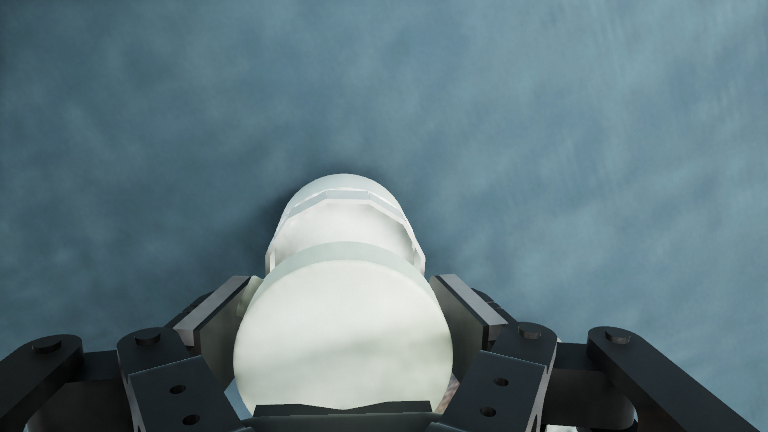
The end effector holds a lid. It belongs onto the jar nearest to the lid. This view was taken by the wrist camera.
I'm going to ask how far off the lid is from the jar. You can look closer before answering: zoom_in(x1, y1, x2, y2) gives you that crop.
zoom_in(190, 62, 560, 432)
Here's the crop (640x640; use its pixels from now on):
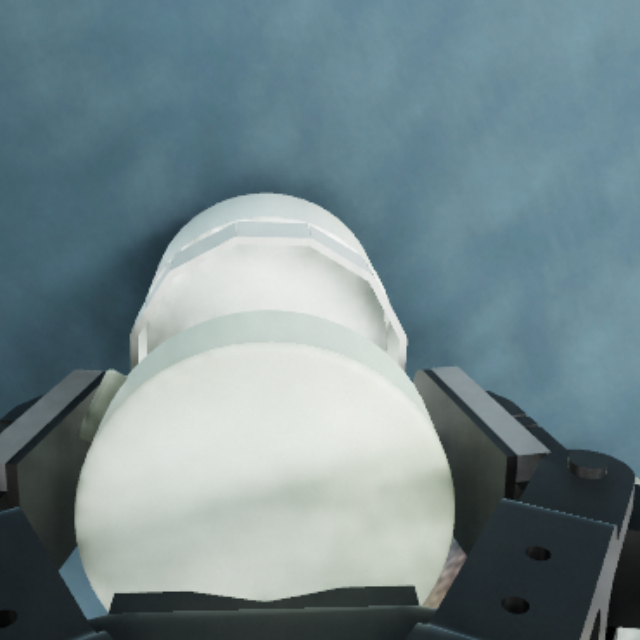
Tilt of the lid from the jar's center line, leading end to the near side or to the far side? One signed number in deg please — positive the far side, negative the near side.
0
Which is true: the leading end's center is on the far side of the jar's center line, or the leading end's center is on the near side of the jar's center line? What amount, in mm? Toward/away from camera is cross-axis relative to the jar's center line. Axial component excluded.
6.6 mm to the far side
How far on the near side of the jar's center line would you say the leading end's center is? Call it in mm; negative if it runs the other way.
-6.6
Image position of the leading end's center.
(268, 469)
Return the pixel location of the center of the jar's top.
(270, 371)
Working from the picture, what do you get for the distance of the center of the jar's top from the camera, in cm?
16.1 cm
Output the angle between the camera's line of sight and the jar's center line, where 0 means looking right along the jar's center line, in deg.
22
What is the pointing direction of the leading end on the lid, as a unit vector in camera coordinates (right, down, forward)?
[-0.07, -0.25, 0.96]
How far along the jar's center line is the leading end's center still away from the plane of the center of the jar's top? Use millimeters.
25.2 mm
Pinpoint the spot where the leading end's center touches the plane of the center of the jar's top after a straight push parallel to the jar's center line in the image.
(265, 404)
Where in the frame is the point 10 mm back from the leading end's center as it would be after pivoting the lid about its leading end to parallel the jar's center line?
(269, 502)
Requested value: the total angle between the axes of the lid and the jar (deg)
1
